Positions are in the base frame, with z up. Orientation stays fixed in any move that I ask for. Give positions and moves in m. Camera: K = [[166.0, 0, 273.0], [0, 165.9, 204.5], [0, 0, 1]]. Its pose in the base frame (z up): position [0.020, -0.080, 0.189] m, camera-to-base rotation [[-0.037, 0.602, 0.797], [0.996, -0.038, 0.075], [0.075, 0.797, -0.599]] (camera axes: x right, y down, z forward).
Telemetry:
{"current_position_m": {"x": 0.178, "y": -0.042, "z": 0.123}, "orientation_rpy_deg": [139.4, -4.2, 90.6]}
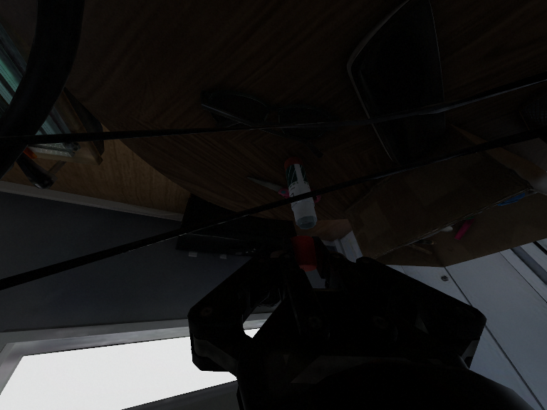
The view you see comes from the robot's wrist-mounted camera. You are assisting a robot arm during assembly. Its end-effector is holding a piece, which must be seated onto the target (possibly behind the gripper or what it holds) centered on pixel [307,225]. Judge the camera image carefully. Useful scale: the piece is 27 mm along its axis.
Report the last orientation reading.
[139.4, -4.2, 90.6]
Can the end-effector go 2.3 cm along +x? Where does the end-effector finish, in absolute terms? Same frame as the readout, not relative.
{"x": 0.201, "y": -0.042, "z": 0.123}
